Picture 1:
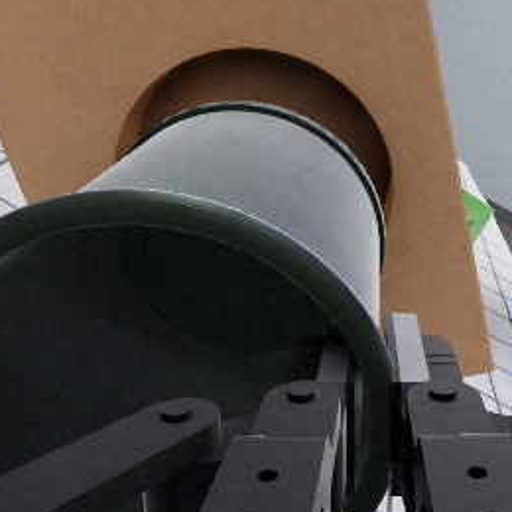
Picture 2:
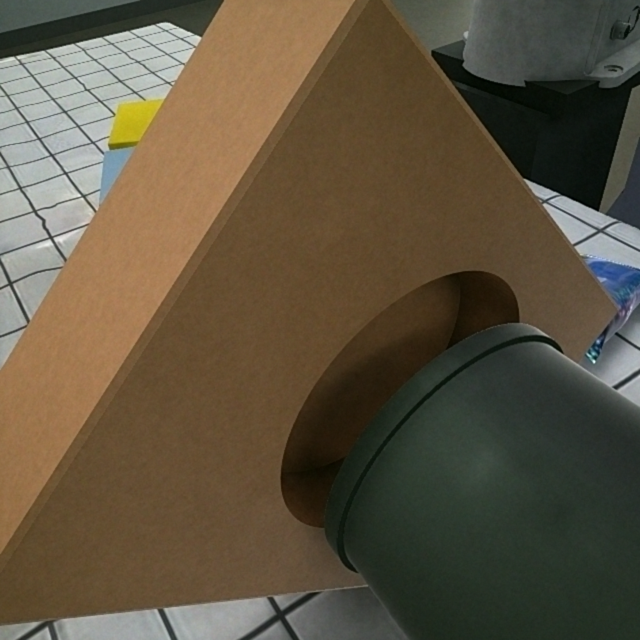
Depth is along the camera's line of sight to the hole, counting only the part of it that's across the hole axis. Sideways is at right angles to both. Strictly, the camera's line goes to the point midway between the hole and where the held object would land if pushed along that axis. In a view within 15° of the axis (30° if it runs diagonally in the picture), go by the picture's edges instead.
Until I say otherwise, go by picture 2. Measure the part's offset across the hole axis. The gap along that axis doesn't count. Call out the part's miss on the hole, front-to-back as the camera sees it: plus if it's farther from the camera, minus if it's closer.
+12.1 mm

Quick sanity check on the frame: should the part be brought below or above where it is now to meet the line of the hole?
Above
